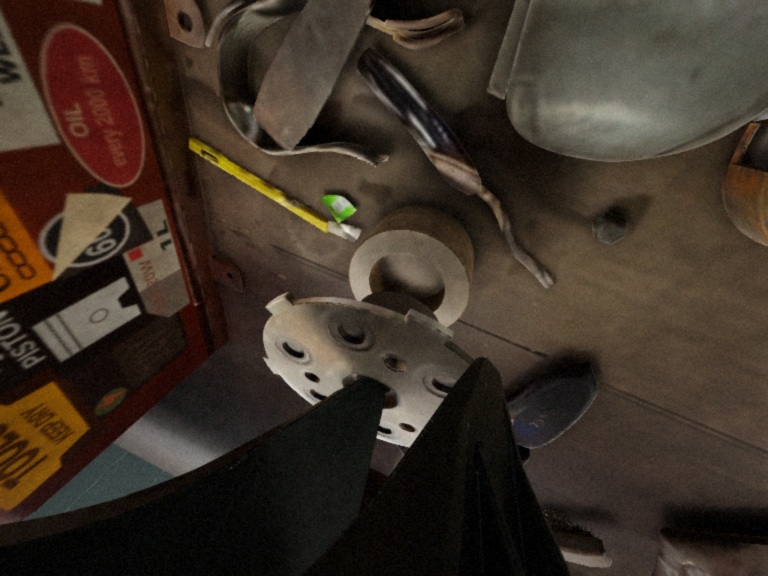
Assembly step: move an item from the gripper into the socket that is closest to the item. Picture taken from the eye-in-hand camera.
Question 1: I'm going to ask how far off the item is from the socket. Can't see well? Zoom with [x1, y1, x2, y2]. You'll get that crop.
[310, 210, 500, 400]
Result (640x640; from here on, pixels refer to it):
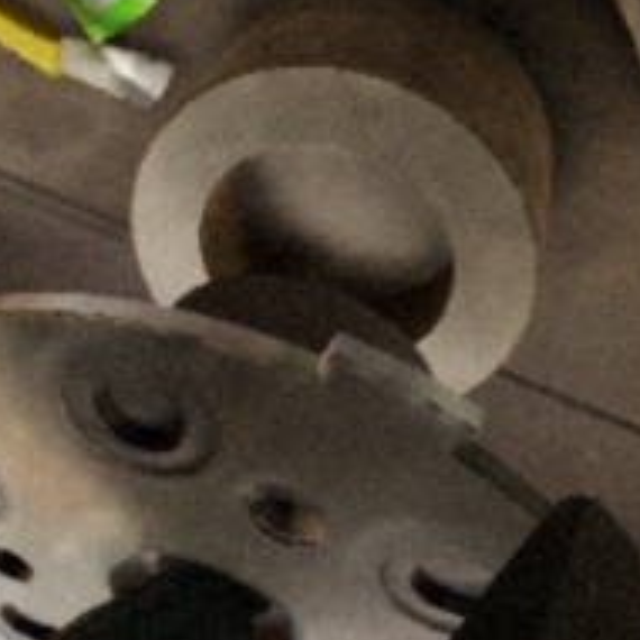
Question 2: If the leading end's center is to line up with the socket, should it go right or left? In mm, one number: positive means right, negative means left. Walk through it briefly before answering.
Leading end at (294, 381), socket at (321, 262)
Gap along the axis ≈ 38.1 mm
Pushed straight in, it lands at (345, 258)
Its miss has a component of 20.3 px right
Scale that way ≈ 5.02 px/mm
Offset = 20.3 / 5.02 = 4.0 mm
=> -4.0
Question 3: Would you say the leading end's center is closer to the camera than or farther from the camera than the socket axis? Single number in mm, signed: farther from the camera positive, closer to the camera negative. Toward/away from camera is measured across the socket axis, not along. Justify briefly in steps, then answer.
Leading end at (294, 381), socket at (321, 262)
Gap along the axis ≈ 38.1 mm
Pushed straight in, it lands at (345, 258)
Its miss has a component of 13.1 px closer to the camera
Scale that way ≈ 4.06 px/mm
Offset = 13.1 / 4.06 = 3.2 mm
=> -3.2
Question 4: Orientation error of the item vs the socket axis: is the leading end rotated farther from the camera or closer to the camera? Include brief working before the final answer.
Leading end at (294, 381)
30 mm back along its center line: (232, 535)
If it were straight, that would be at (236, 520)
The difference has a component of 16.6 px farther from the camera
At about 4.39 px/mm, that's 16.6 / 4.39 = 3.8 mm
Its tail end leans asin(3.8 / 30) = 7° that way, so its leading end points closer to the camera
=> closer
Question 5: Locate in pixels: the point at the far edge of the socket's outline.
(283, 351)
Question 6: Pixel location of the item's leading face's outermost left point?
(161, 324)
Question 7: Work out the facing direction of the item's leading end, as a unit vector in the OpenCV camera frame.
[0.33, -0.63, 0.70]
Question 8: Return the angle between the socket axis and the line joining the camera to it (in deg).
36°
